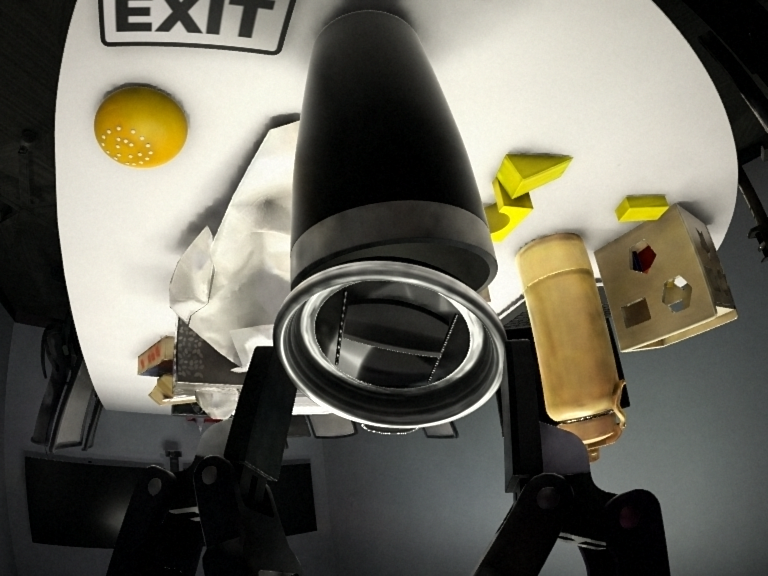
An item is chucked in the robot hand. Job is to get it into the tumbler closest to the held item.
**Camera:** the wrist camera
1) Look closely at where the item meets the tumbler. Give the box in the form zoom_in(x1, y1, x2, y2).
zoom_in(180, 130, 540, 490)
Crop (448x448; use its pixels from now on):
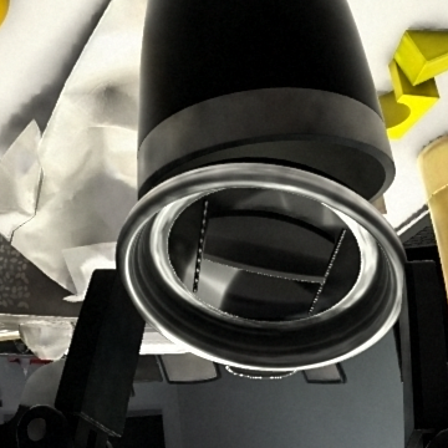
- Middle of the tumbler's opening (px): (268, 197)
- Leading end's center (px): (263, 259)
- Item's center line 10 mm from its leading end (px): (259, 289)
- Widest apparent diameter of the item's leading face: 251 px
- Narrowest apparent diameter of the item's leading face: 177 px
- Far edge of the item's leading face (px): (261, 331)
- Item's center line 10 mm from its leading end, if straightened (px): (267, 298)
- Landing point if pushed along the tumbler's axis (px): (256, 192)

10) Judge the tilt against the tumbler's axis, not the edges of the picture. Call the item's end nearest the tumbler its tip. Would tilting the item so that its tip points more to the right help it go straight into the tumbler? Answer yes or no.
no

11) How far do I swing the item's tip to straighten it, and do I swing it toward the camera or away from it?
31°, toward the camera

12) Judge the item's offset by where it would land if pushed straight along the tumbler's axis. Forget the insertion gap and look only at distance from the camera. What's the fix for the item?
Move it away from the camera.

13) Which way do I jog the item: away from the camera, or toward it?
away
